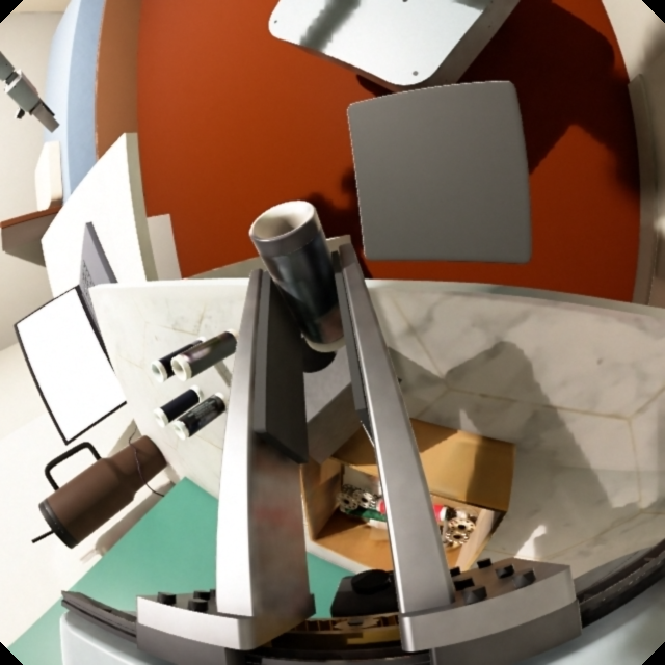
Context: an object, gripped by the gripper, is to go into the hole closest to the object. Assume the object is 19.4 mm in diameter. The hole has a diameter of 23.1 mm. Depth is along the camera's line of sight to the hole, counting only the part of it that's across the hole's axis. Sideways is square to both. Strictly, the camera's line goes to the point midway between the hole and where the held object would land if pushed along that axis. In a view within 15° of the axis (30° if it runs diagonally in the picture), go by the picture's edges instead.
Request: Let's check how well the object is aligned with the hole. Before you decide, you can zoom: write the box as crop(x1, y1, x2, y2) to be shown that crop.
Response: crop(170, 120, 500, 450)
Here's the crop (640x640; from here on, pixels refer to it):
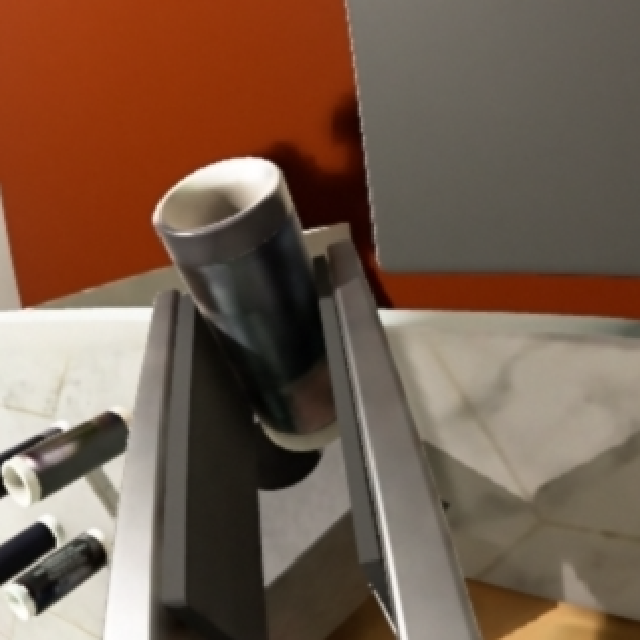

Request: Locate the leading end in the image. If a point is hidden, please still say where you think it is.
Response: x=310, y=411

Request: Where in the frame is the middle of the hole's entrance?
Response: x=278, y=449

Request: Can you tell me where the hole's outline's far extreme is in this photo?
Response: x=263, y=417

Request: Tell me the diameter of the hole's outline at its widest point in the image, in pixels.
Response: 96 px

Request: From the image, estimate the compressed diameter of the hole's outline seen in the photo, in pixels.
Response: 73 px

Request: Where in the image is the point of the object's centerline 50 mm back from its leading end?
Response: x=219, y=202

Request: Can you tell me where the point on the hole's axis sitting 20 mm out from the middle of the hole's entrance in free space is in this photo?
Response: x=250, y=397

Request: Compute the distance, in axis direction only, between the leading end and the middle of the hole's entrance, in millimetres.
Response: 23 mm

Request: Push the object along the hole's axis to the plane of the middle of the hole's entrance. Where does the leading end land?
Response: x=336, y=472

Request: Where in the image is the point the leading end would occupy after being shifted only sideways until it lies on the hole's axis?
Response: x=246, y=389

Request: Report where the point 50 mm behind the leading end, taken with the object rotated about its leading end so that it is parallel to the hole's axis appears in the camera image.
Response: x=219, y=197

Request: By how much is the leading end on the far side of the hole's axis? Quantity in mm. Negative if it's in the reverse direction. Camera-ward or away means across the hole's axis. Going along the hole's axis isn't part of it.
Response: -14

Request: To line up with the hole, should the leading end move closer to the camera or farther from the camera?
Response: Farther

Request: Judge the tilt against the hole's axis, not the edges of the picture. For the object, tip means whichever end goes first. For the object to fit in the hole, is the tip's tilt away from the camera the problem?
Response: Yes

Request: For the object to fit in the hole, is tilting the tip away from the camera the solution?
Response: No
